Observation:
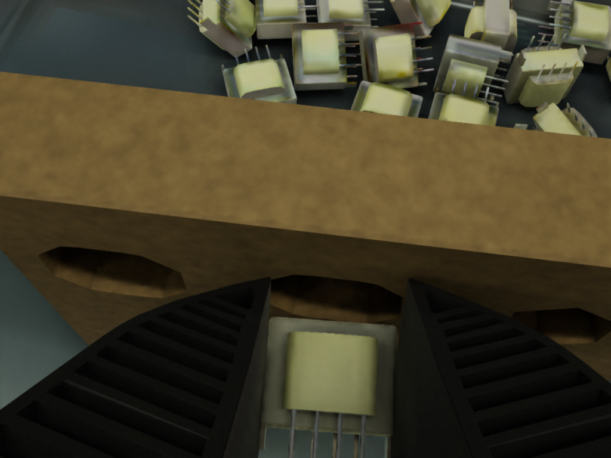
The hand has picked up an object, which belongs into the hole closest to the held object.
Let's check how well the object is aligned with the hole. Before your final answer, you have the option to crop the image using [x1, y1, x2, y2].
[190, 138, 510, 458]
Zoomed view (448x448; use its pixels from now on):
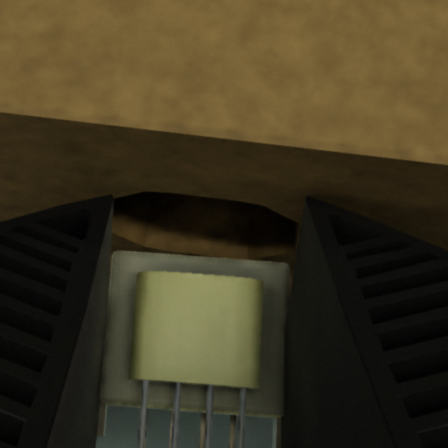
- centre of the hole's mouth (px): [199, 227]
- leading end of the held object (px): [199, 260]
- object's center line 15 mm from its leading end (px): [190, 415]
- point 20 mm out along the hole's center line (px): [177, 427]
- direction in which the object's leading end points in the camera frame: [0.07, -0.95, 0.30]
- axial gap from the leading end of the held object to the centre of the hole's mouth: 0.0035 m
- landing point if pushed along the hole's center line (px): [203, 228]
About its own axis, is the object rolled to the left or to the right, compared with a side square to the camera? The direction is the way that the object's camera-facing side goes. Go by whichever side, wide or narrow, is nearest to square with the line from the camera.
right
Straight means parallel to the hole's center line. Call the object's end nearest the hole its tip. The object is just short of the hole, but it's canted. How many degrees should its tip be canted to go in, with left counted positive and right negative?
-3°
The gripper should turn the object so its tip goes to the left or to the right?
So the tip goes to the right.
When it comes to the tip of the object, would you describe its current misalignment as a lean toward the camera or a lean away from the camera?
Toward
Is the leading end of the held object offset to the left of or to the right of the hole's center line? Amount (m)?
right, 0.0004 m
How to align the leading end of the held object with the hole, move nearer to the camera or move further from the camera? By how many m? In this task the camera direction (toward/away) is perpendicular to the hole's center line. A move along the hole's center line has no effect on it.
nearer, 0.0002 m
